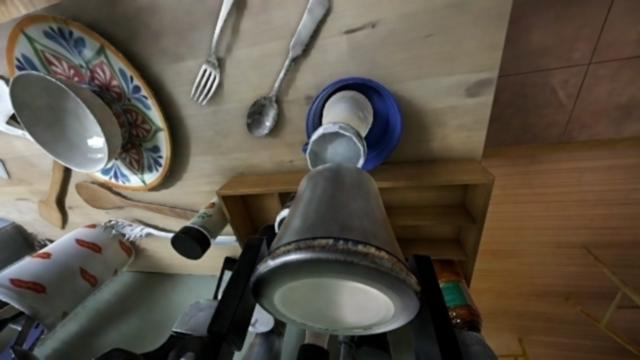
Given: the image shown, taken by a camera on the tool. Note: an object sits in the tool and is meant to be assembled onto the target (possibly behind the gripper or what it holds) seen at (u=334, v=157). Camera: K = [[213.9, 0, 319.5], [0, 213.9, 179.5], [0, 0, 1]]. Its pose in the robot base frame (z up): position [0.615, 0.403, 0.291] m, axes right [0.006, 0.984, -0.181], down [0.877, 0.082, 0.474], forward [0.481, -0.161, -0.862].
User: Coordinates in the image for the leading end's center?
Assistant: (337, 195)
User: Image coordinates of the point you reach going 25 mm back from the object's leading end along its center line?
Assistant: (336, 228)
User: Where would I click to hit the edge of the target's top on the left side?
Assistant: (306, 150)
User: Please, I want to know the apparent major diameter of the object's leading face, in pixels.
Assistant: 80
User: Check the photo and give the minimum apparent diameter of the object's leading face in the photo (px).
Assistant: 59
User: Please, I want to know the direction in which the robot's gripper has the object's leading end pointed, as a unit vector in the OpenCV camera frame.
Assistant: [0.10, -0.61, 0.79]
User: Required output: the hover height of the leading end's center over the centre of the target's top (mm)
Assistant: 40
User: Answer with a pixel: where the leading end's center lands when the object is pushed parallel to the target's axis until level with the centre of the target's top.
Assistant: (343, 167)
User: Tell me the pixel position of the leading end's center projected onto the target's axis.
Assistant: (326, 183)
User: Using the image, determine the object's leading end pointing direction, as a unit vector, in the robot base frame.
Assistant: [-0.16, -0.08, -0.98]
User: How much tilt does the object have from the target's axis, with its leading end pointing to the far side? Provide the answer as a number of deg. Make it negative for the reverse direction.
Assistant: -8
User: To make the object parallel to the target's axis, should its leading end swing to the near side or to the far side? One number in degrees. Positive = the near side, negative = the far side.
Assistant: -8
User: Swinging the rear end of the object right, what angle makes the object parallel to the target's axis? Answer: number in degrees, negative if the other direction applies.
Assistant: -6
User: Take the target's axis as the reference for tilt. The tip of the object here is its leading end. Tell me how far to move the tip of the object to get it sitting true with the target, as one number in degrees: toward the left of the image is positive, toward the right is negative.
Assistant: -6°
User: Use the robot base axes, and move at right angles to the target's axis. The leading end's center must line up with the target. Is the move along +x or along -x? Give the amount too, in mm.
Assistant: 8 mm -x
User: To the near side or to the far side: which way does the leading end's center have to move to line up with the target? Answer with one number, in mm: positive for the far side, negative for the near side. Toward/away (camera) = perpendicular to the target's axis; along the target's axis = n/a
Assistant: -6
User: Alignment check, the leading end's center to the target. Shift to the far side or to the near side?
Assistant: Near side
